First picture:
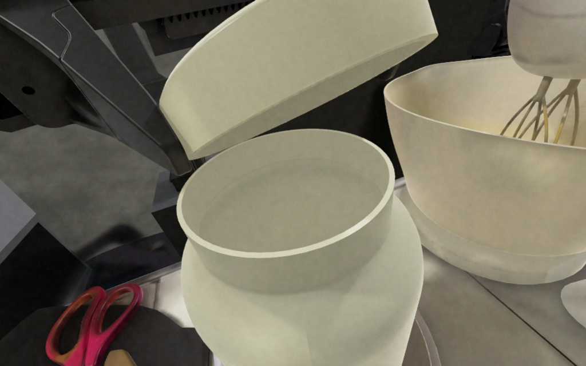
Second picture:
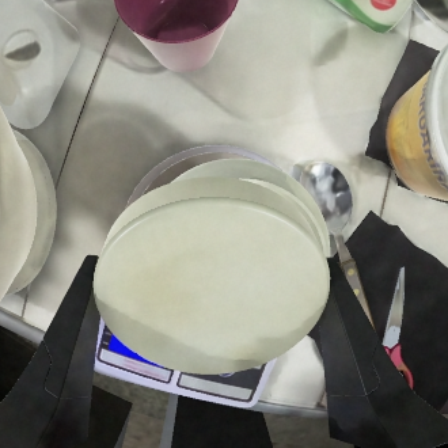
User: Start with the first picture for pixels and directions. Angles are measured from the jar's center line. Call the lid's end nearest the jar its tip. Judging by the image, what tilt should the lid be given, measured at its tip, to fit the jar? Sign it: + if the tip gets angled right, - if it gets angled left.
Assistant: -15°
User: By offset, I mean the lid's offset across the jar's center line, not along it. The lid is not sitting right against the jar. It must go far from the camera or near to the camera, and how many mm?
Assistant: Near to the camera, by 7 mm.
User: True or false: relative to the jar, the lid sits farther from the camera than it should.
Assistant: True
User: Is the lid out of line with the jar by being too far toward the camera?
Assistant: No
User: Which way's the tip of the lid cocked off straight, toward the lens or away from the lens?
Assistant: Toward
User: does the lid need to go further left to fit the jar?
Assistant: yes
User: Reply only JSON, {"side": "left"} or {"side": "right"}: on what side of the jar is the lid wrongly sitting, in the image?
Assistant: {"side": "right"}
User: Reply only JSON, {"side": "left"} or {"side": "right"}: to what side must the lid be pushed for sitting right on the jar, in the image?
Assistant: {"side": "left"}
